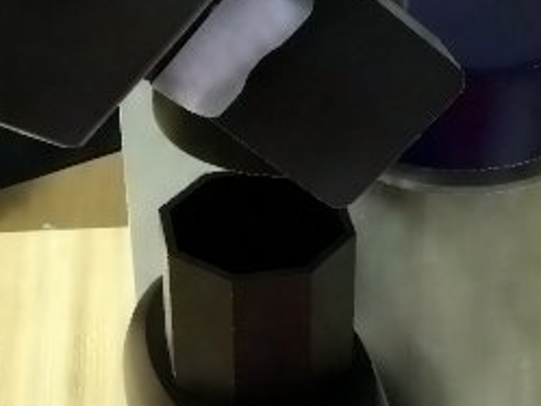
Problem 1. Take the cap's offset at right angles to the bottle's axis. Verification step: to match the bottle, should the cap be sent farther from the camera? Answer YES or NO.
NO
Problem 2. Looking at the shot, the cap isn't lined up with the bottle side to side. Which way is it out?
Right
